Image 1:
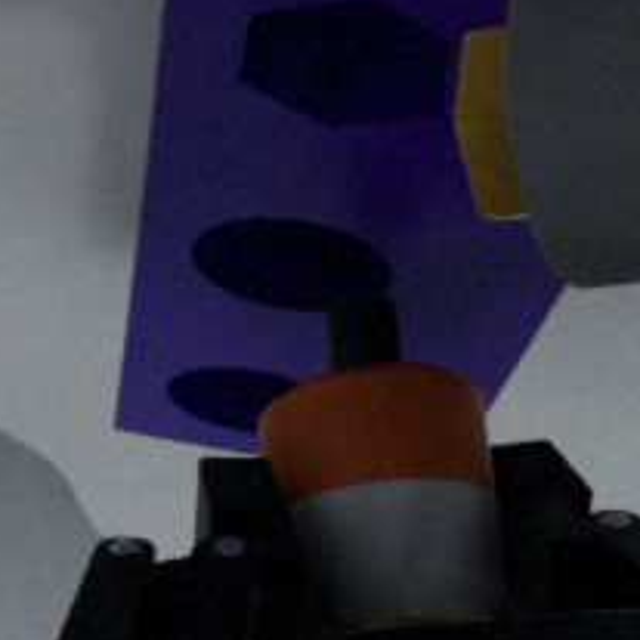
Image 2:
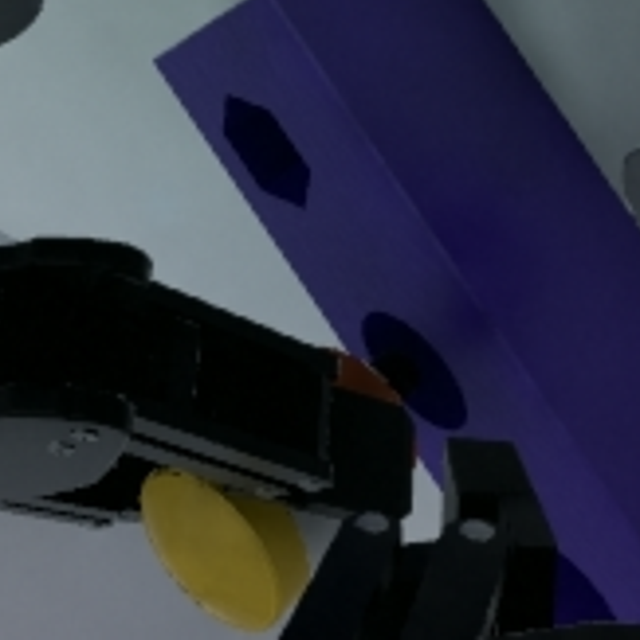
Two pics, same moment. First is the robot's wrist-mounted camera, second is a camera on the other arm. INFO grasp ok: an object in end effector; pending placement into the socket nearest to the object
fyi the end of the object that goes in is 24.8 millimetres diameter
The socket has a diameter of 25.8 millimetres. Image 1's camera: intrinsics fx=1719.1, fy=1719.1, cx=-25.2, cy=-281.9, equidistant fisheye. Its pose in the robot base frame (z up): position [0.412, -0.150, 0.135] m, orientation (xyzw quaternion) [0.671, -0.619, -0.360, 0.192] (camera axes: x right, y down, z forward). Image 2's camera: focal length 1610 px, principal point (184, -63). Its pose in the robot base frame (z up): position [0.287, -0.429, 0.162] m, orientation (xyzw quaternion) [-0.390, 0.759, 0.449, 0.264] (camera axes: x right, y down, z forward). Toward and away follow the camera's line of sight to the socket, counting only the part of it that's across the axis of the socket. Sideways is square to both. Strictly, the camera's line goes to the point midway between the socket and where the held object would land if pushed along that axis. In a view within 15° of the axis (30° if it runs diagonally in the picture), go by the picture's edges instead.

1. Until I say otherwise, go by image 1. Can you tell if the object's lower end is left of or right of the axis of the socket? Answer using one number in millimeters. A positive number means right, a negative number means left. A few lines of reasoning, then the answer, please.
Leading end at (359, 306), socket at (291, 266)
Gap along the axis ≈ 5.9 mm
Pushed straight in, it lands at (365, 264)
Its miss has a component of 73.3 px right
Scale that way ≈ 7.89 px/mm
Offset = 73.3 / 7.89 = 9.3 mm
Final answer: 9.3
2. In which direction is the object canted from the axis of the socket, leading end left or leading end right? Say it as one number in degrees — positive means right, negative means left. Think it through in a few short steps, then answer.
Leading end at (359, 306)
30 mm back along its center line: (382, 534)
If it were straight, that would be at (323, 533)
The difference has a component of 58.8 px right
At about 8.62 px/mm, that's 58.8 / 8.62 = 6.8 mm
Its tail end leans asin(6.8 / 30) = 13° that way, so its leading end points left
Final answer: -13
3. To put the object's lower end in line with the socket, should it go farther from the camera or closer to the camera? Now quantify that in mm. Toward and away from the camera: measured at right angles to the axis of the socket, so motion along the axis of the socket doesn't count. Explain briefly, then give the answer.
Image 1: leading end at (359, 306), socket at (291, 266)
Image 2: leading end at (401, 369), socket at (413, 371)
Let g be the gap along the axis, d the offset away from image 1's camera, and s the offset to the right in image 1
s ≈ 9.3 mm
In image 1 it looks 3.7 mm out along the axis: 0.89 g + 0.45 d - 0.01 s = 3.7
In image 2 it looks -1.5 mm across the axis (down is positive): 0.98 d + 0.19 s = -1.5
Solving: g = 5.9 mm, d = -3.3 mm
Final answer: 3.3 mm farther
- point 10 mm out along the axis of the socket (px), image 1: (279, 337)
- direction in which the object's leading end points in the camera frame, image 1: [0.02, -0.70, 0.71]
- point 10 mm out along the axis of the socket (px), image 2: (374, 404)
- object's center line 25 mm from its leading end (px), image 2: (313, 452)
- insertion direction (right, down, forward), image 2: [0.75, -0.48, 0.46]
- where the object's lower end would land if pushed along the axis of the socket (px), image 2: (424, 349)
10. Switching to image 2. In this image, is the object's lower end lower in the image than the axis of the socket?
no
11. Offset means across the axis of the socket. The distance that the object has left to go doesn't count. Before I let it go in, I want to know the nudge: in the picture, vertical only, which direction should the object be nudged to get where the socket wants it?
Down
